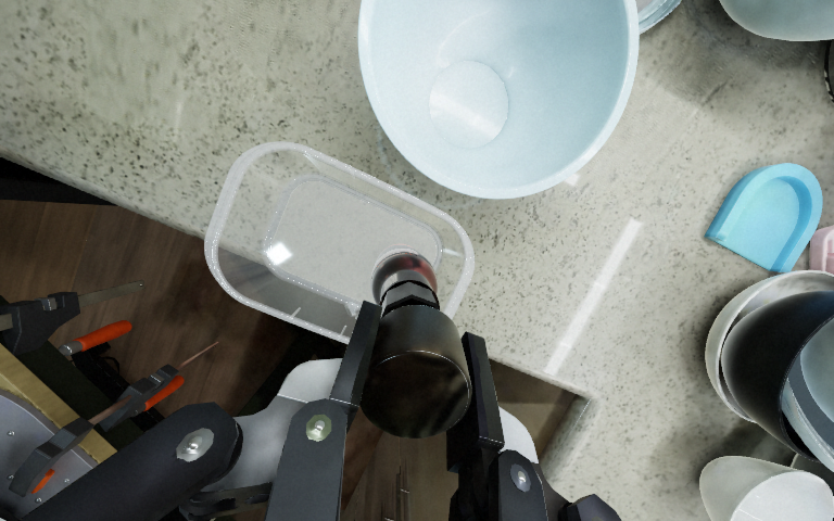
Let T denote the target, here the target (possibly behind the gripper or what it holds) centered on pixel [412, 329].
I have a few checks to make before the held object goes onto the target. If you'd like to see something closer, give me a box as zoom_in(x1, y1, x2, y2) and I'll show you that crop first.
zoom_in(300, 230, 500, 430)
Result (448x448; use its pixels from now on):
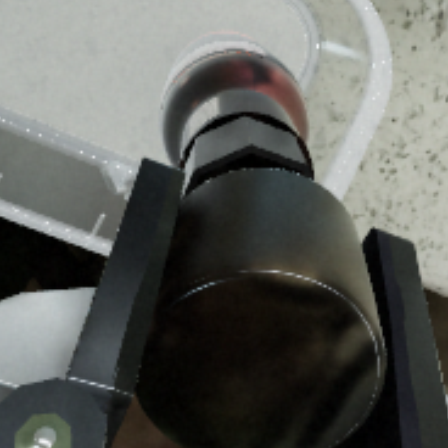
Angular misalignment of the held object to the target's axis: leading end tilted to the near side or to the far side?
near side
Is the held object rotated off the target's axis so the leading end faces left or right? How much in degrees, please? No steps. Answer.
right, 6.4°
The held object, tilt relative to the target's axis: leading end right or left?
right
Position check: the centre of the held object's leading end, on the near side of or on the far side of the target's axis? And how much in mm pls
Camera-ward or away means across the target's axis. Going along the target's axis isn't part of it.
far side, 3.1 mm
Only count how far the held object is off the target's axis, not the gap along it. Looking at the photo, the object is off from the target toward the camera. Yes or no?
No
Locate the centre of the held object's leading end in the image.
(260,255)
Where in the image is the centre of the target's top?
(252,222)
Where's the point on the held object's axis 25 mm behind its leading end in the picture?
(258,376)
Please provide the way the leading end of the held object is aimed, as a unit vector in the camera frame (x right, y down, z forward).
[0.00, -0.33, 0.95]
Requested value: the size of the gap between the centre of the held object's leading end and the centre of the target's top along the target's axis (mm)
6.8 mm
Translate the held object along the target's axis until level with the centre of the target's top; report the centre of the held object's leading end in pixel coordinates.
(257,237)
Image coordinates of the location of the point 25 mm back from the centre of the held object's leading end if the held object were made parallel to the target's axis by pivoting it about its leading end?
(275,346)
